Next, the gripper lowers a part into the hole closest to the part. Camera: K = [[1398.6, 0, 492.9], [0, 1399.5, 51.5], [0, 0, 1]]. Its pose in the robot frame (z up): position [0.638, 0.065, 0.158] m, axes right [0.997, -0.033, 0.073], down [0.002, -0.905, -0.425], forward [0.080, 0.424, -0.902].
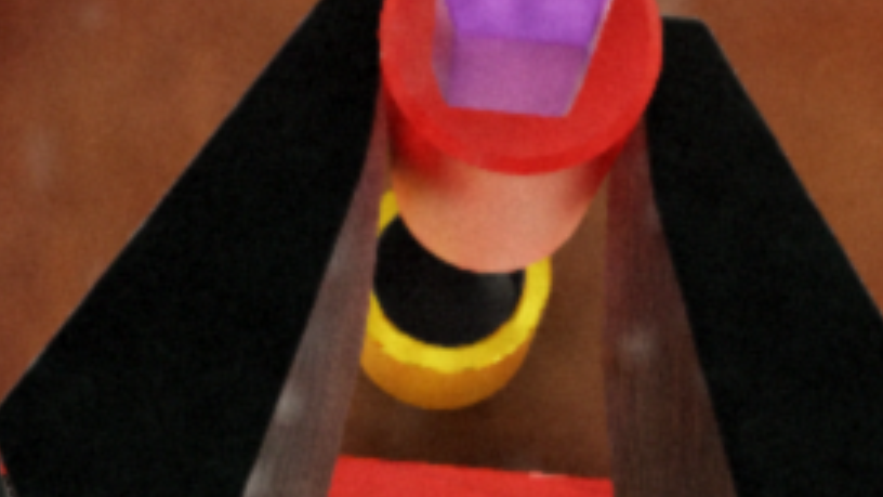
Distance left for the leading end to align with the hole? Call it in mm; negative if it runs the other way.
2

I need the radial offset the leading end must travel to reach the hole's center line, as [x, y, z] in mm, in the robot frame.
[-1.2, 4.6, 0.0]

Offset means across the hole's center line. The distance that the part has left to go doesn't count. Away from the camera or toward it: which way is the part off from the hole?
toward

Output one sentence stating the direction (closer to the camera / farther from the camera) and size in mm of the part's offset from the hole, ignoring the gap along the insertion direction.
The part is 4 mm closer to the camera.

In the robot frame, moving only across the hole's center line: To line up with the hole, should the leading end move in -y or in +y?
+y

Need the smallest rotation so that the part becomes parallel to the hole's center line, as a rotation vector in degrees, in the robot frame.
[-8, 2, 0]

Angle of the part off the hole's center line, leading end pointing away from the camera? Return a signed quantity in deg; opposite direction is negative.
8

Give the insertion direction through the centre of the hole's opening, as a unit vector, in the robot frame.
[0.00, 0.00, -1.00]

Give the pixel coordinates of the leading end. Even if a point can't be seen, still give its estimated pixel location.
(491, 174)

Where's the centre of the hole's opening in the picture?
(448, 268)

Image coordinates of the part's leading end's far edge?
(508, 81)

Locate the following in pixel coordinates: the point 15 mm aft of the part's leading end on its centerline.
(503, 120)

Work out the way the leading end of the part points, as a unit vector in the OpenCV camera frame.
[-0.05, 0.30, 0.95]

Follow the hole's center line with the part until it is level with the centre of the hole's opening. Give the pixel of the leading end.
(462, 315)

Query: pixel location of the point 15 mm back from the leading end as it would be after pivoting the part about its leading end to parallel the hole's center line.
(509, 89)
